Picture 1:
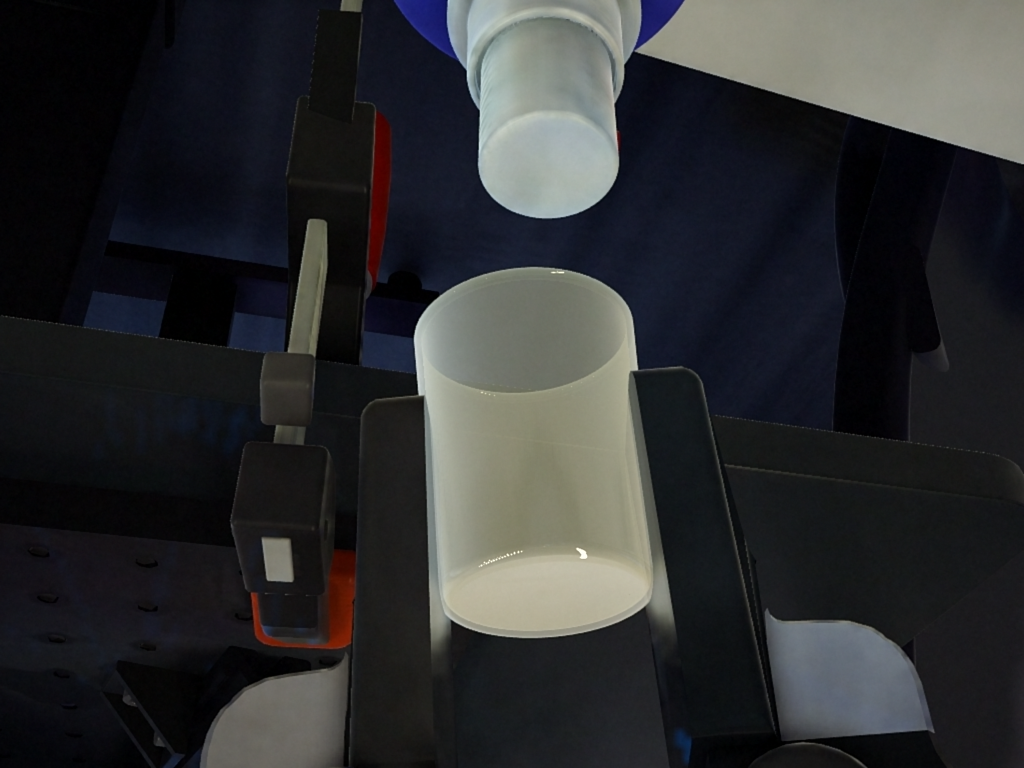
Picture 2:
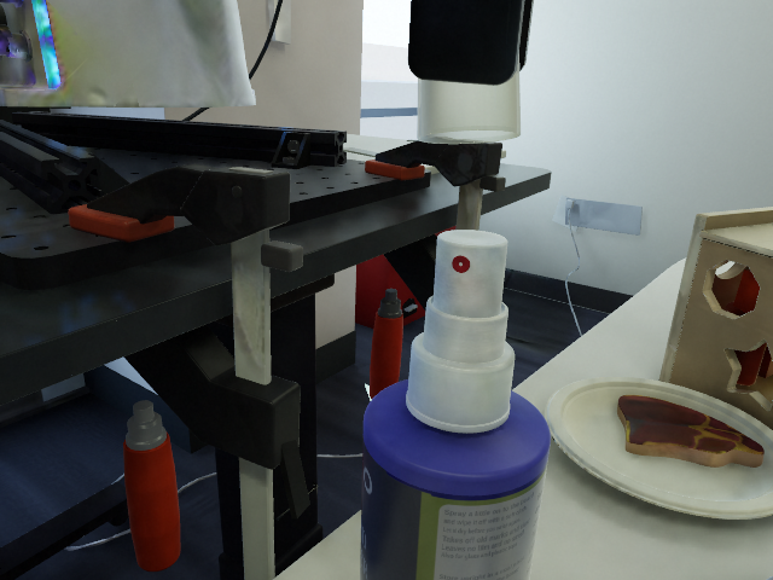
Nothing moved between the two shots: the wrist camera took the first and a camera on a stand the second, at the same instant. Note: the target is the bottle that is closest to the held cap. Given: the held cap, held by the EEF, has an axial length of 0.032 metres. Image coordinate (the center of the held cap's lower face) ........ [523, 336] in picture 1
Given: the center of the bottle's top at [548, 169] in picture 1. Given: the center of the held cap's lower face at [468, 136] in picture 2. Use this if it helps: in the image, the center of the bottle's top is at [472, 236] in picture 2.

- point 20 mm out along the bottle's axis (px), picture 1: [553, 290]
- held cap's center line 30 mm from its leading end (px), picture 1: [547, 586]
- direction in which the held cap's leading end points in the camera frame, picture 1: [-0.07, -0.83, 0.55]
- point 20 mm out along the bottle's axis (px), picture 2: [480, 153]
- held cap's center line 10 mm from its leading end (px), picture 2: [468, 92]
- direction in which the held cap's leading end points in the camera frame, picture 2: [0.06, 0.93, 0.37]
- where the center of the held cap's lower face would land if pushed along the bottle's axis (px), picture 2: [460, 232]
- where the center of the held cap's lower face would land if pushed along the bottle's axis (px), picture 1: [521, 193]

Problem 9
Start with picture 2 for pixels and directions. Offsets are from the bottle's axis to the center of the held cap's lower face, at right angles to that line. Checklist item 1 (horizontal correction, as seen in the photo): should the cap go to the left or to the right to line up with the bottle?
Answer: Right

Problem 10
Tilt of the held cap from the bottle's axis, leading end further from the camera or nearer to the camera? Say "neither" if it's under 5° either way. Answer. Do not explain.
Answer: neither

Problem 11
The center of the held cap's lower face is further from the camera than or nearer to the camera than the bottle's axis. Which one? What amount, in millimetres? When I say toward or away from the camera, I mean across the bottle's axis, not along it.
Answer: further, 4 mm

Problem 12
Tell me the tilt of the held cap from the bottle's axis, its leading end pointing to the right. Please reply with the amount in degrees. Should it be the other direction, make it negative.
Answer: 5.3

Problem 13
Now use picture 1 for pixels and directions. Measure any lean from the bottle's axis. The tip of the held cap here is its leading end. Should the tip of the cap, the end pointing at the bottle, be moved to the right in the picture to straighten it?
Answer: Yes

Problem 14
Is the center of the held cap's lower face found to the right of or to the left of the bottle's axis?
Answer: left

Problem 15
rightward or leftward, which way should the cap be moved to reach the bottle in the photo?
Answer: rightward
